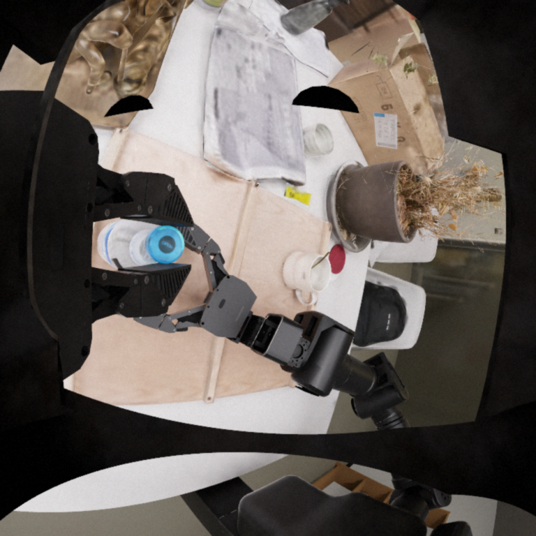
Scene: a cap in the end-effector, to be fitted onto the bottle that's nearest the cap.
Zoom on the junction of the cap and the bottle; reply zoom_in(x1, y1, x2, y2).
zoom_in(130, 200, 230, 300)
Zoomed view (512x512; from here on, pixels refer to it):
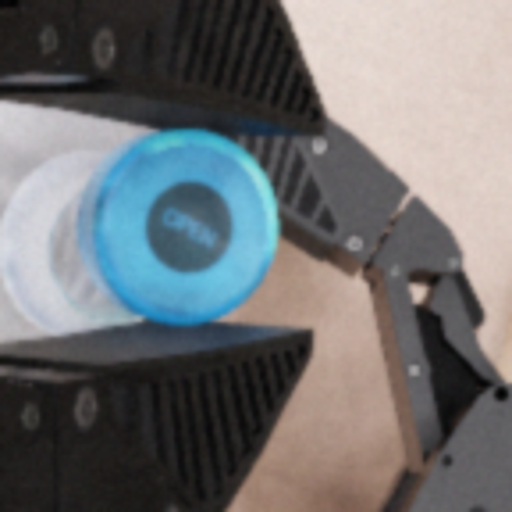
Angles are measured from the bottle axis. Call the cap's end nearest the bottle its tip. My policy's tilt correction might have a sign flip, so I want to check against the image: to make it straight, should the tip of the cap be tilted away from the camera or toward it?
The tip should be tilted toward the camera.
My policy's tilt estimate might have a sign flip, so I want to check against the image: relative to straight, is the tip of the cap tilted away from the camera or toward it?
The tip is tilted away from the camera.
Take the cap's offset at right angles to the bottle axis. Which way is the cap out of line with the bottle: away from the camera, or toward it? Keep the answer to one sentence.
It is out of line away from the camera.
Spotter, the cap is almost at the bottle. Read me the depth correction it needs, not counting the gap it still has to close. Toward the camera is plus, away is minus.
+7.4 mm
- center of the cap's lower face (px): (166, 225)
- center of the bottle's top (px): (114, 250)
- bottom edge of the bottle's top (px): (104, 326)
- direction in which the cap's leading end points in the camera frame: [-0.58, -0.10, 0.81]
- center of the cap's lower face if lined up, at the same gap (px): (120, 251)
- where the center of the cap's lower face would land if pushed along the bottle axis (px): (159, 224)
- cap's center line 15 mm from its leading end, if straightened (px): (197, 228)
